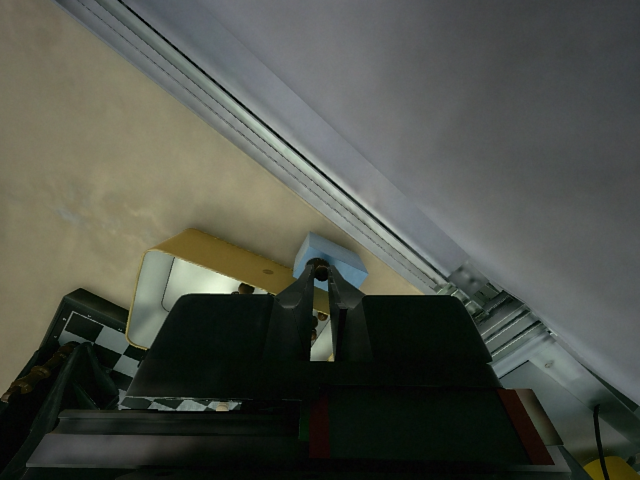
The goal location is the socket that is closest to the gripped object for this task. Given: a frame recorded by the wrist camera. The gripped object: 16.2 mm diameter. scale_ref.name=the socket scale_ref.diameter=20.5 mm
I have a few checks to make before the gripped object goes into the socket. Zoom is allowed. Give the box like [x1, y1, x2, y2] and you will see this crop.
[260, 220, 360, 320]
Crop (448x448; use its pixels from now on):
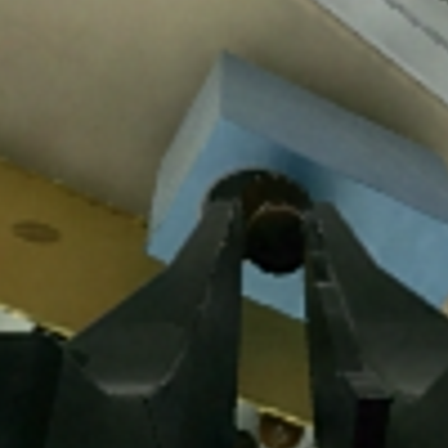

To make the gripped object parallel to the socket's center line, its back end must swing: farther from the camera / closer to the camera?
farther

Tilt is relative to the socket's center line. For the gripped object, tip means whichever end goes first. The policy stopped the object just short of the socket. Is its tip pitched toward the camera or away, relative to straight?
Its tip is pitched away from the camera.

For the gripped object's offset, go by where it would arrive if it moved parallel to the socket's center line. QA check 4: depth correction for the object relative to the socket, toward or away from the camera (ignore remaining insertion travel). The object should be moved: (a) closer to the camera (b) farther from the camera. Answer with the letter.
b

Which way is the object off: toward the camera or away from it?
Toward the camera, 2 mm.

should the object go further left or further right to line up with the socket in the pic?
further left

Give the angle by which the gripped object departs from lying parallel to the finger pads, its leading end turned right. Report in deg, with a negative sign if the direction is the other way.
-3

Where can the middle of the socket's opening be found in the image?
(252, 216)

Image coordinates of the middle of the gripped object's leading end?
(272, 213)

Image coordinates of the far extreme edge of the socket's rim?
(255, 260)

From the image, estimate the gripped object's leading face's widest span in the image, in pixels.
81

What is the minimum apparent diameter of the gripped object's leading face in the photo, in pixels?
79

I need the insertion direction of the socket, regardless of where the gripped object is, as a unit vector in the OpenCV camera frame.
[-0.04, -0.36, 0.93]

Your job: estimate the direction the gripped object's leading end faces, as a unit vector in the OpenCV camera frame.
[-0.04, -0.05, 1.00]

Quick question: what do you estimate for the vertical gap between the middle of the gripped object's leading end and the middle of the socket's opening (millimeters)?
3

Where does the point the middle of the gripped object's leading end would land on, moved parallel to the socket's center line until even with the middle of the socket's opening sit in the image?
(272, 205)

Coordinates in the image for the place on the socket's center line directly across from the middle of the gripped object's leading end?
(252, 224)
